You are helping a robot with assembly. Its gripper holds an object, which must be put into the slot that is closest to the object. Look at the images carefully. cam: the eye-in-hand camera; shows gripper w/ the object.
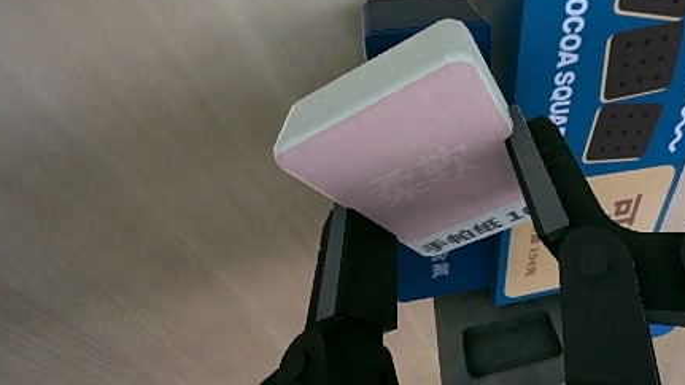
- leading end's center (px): (484, 212)
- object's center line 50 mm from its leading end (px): (418, 133)
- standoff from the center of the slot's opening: 110.9 mm
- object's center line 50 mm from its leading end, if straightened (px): (480, 97)
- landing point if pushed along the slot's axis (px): (490, 357)

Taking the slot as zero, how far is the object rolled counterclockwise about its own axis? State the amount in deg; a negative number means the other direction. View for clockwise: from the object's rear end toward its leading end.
-5

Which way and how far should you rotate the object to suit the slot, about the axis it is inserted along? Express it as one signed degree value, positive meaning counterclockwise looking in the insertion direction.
+5°

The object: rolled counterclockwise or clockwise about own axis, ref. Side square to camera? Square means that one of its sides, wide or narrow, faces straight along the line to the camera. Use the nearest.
clockwise

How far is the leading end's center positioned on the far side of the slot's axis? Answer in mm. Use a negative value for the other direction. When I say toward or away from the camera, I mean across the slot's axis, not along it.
-8.1

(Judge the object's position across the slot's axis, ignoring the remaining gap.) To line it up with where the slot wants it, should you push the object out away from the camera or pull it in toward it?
Push out

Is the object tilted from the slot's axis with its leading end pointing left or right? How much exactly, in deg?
right, 21°

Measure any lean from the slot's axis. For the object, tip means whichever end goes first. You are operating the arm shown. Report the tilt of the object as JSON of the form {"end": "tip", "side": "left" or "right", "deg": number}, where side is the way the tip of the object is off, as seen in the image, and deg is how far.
{"end": "tip", "side": "right", "deg": 21}

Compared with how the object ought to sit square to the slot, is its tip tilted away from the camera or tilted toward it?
Away from the camera

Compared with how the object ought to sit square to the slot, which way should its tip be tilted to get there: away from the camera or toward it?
Toward it

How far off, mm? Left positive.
11.4 mm
